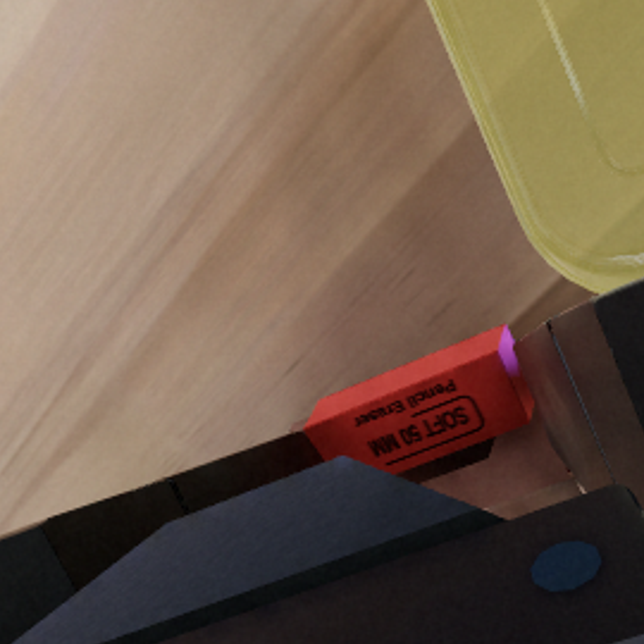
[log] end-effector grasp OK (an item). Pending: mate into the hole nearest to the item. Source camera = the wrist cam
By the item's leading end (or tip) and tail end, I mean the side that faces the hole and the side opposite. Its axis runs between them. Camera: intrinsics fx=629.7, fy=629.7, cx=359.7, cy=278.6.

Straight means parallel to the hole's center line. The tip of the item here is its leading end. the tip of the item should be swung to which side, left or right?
left
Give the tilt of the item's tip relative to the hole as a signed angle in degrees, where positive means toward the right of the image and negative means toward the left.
+3°
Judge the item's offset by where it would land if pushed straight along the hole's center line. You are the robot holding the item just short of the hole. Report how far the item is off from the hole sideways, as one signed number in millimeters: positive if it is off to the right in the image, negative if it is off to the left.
+11.3 mm
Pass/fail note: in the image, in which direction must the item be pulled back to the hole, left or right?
Left
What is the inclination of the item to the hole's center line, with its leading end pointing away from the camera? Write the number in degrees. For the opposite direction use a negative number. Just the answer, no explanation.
13
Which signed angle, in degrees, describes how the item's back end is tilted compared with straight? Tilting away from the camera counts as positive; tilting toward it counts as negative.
-13°
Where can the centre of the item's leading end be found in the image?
(441, 443)
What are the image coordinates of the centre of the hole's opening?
(397, 476)
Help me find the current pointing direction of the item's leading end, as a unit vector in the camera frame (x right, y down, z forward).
[0.43, 0.77, 0.47]
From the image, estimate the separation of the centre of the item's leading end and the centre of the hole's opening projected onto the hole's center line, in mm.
2.4
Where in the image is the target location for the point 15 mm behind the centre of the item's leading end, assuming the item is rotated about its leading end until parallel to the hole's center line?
(412, 384)
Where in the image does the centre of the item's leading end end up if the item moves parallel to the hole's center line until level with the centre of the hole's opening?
(446, 452)
